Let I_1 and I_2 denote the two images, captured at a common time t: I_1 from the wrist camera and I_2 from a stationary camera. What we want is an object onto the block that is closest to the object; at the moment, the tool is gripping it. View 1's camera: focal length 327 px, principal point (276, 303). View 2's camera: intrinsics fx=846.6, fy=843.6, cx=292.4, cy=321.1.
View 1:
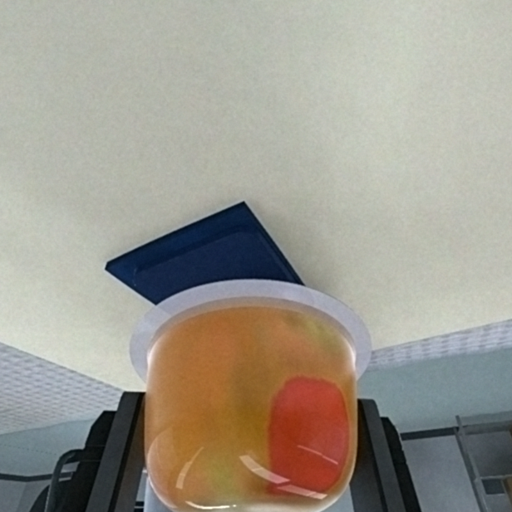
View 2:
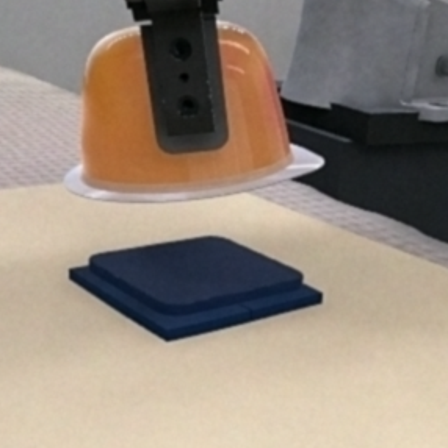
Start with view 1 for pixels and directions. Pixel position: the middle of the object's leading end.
(251, 367)

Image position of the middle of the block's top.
(227, 297)

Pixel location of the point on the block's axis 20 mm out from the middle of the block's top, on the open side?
(224, 338)

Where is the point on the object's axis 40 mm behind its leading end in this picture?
(249, 483)

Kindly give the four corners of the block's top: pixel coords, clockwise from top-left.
(122, 279), (249, 226), (315, 312), (213, 342)

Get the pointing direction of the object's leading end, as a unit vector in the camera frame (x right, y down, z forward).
[-0.04, -0.73, 0.68]

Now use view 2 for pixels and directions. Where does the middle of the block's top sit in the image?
(196, 265)

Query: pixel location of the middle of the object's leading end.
(195, 168)

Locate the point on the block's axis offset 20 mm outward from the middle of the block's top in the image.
(198, 211)

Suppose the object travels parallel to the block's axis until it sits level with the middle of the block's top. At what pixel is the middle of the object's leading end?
(192, 256)

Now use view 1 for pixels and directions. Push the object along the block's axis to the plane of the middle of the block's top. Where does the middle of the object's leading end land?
(251, 297)

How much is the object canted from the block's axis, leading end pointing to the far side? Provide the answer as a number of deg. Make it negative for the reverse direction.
8

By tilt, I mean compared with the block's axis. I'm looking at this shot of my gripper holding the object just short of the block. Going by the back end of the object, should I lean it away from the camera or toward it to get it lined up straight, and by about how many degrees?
Away from the camera, 8°

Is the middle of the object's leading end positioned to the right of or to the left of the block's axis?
Right

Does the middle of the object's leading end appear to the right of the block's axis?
Yes
